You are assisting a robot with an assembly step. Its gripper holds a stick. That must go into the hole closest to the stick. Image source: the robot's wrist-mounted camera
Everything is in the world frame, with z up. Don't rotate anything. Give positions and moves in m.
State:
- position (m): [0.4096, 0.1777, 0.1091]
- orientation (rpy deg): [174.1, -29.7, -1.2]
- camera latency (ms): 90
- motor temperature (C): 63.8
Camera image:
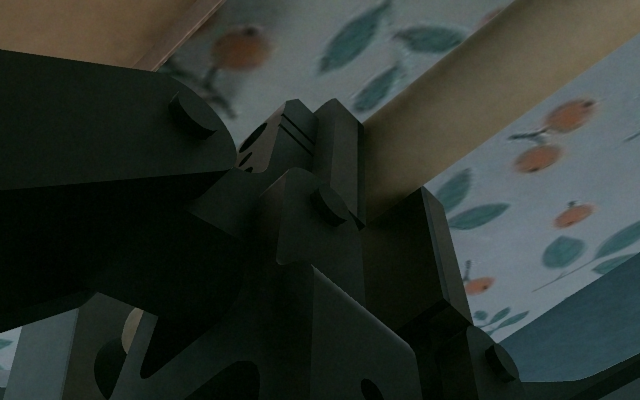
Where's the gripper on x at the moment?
0.4096
